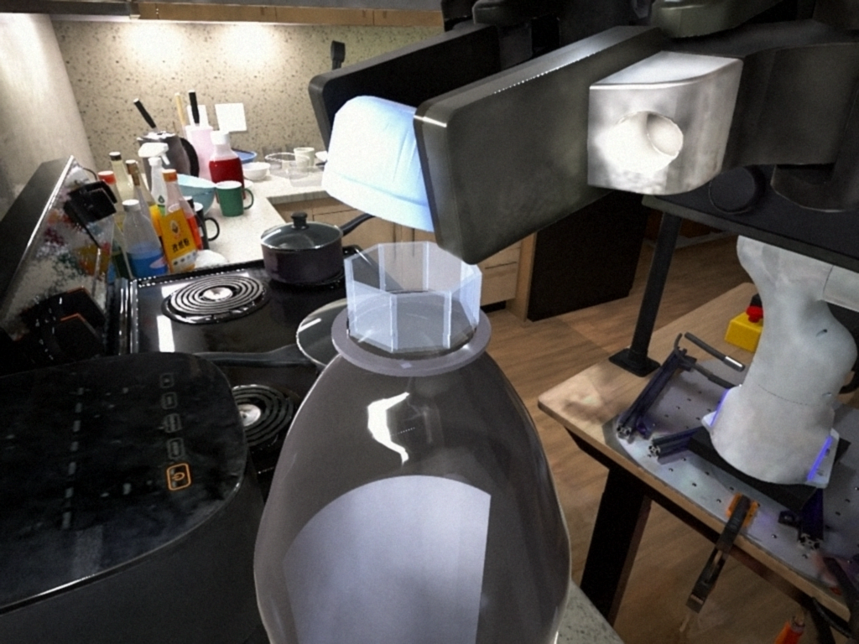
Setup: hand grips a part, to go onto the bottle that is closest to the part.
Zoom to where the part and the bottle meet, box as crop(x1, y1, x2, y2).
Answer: crop(280, 100, 550, 370)
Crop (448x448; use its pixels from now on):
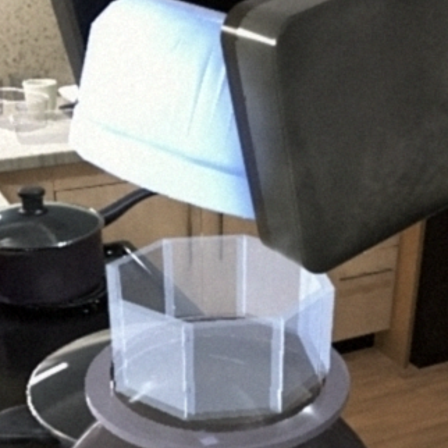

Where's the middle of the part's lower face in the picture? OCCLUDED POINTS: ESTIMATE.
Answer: (224, 178)

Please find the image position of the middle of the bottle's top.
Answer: (216, 275)

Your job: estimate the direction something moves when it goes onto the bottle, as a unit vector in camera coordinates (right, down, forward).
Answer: [-0.01, 0.87, 0.50]

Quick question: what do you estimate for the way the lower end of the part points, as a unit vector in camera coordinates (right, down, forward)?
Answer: [-0.26, 0.89, 0.39]

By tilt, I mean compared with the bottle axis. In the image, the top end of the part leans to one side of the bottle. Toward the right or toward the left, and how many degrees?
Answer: Toward the right, 14.5°

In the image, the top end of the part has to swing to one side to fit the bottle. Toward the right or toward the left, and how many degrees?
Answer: Toward the left, 14.5°

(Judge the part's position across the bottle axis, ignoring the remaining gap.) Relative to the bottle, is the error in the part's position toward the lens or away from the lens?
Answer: Toward the lens

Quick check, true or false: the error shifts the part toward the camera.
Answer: True

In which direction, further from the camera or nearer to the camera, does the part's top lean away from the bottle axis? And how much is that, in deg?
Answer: Further, 5.7 degrees

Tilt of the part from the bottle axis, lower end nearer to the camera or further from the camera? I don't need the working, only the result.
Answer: Nearer
